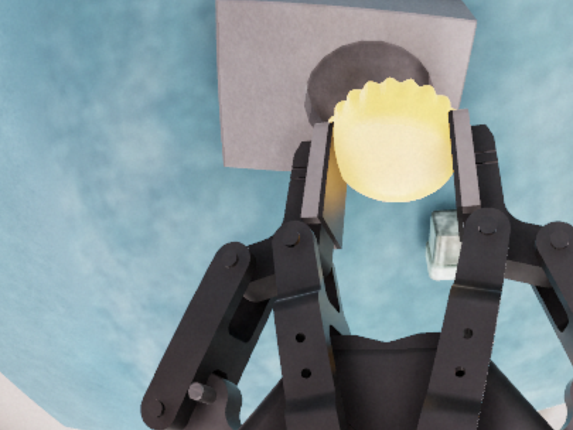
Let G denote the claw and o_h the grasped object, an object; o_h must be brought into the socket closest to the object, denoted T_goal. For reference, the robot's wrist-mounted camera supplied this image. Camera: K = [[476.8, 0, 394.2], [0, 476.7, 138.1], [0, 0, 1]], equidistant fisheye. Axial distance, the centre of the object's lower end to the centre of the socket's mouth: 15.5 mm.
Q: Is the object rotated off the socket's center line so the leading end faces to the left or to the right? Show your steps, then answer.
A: Leading end at (396, 129)
20 mm back along its center line: (394, 168)
If it were straight, that would be at (401, 162)
The difference has a component of 7.7 px to the left
At about 3.17 px/mm, that's 7.7 / 3.17 = 2.4 mm
Its back end leans asin(2.4 / 20) = 7° that way, so its leading end points to the right
=> Right
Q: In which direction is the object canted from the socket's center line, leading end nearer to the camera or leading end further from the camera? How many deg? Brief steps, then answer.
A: Leading end at (396, 129)
20 mm back along its center line: (394, 168)
If it were straight, that would be at (401, 162)
The difference has a component of 5.9 px further from the camera
At about 2.57 px/mm, that's 5.9 / 2.57 = 2.3 mm
Its back end leans asin(2.3 / 20) = 7° that way, so its leading end points nearer to the camera
=> 7° nearer
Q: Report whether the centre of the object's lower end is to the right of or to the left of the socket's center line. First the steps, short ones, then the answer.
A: Leading end at (396, 129), socket at (369, 101)
Gap along the axis ≈ 15.5 mm
Pushed straight in, it lands at (392, 108)
Its miss has a component of 22.5 px to the right
Scale that way ≈ 2.67 px/mm
Offset = 22.5 / 2.67 = 8.4 mm
=> Right
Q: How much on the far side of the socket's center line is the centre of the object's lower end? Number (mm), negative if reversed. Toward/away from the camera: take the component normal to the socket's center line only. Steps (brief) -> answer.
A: Leading end at (396, 129), socket at (369, 101)
Gap along the axis ≈ 15.5 mm
Pushed straight in, it lands at (392, 108)
Its miss has a component of 9.1 px further from the camera
Scale that way ≈ 2.35 px/mm
Offset = 9.1 / 2.35 = 3.9 mm
=> 3.9
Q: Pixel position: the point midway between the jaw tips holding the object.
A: (394, 146)
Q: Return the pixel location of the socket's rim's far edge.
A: (376, 156)
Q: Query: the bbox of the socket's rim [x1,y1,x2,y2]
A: [304, 40, 434, 156]
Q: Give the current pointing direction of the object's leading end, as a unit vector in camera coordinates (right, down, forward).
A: [0.03, -0.63, 0.77]
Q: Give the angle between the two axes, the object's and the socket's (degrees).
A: 10
